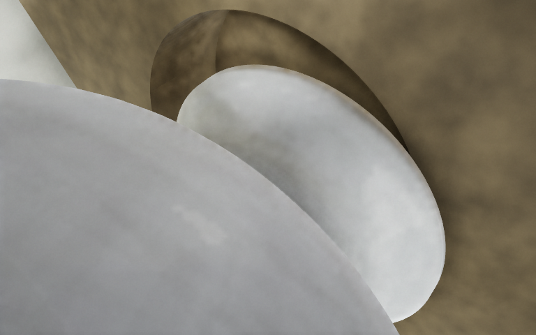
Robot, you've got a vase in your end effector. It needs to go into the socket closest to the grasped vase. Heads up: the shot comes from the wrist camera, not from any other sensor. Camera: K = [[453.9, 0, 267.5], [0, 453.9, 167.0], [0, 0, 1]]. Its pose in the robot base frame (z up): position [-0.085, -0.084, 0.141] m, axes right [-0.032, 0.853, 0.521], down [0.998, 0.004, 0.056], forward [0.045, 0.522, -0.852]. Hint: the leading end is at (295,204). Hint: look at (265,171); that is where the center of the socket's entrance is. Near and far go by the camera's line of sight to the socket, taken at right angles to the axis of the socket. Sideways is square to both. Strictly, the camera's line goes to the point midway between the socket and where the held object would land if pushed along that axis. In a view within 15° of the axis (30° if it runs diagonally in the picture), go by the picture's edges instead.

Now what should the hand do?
Shift the vase 7.6 mm to the left and 12.0 mm away from the viewer. Then slide it straight in.
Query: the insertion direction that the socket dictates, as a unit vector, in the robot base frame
[-0.53, 0.81, -0.25]
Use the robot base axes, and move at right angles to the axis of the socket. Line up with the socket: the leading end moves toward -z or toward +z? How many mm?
13.7 mm -z
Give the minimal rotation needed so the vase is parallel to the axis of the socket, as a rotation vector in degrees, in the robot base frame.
[0, 0, 0]
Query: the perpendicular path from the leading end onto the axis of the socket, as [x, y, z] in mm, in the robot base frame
[1.0, -3.6, -13.7]
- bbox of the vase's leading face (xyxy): [184, 64, 445, 316]
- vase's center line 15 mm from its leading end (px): (235,271)
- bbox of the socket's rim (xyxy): [150, 9, 421, 292]
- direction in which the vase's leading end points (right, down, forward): [0.57, -0.55, 0.61]
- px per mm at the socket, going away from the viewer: 3.2
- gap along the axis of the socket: 9.7 mm
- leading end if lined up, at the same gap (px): (233,201)
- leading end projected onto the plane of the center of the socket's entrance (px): (326,170)
